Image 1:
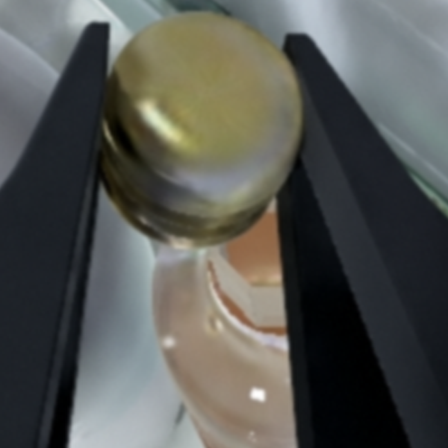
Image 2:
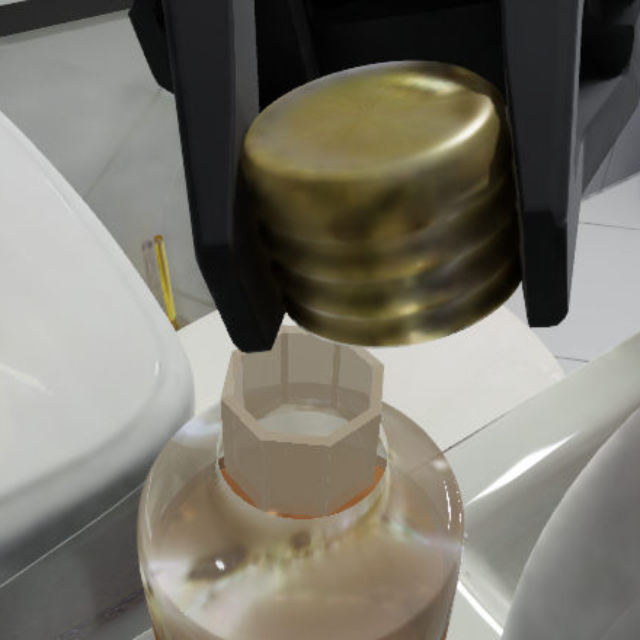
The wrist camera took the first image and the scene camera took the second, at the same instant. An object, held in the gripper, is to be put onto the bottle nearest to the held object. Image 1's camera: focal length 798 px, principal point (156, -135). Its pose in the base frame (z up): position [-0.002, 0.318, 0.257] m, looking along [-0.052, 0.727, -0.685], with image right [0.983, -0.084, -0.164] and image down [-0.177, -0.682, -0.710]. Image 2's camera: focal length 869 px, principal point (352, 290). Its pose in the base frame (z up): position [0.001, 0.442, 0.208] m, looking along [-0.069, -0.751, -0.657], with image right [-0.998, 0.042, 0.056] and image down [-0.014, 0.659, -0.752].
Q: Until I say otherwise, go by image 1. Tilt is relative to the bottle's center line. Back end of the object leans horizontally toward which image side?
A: Right

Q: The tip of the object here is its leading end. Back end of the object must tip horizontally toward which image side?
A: Left

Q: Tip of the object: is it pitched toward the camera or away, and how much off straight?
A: Away, 7°

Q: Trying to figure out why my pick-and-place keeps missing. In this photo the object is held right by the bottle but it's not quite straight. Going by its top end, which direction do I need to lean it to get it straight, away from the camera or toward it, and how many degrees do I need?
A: Away from the camera, 7°

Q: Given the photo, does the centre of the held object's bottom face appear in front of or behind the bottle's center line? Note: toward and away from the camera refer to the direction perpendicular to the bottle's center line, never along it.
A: Behind

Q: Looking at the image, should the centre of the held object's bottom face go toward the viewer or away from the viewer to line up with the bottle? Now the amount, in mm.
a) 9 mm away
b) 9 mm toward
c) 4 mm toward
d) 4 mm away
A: c

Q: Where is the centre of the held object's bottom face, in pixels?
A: (188, 151)

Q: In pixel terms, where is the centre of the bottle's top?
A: (271, 228)

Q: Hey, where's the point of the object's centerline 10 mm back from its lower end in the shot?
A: (197, 121)

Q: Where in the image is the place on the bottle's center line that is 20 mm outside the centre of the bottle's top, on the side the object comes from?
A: (261, 171)

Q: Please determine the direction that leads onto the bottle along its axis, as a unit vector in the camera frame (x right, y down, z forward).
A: [0.16, 0.71, 0.69]

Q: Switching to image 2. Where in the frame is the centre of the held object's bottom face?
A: (401, 266)

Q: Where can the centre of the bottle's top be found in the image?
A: (304, 381)

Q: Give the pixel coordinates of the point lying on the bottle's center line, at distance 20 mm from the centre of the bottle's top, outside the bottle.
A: (308, 256)

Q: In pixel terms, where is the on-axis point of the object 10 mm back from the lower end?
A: (384, 184)

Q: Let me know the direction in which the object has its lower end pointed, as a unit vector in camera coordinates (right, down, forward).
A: [0.20, 0.79, 0.58]

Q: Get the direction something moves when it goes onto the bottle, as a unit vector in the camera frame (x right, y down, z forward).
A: [-0.06, 0.75, 0.66]

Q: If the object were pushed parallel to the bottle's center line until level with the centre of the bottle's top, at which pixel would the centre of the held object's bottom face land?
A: (384, 404)

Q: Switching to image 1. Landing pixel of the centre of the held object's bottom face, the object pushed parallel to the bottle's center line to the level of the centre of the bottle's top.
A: (207, 214)
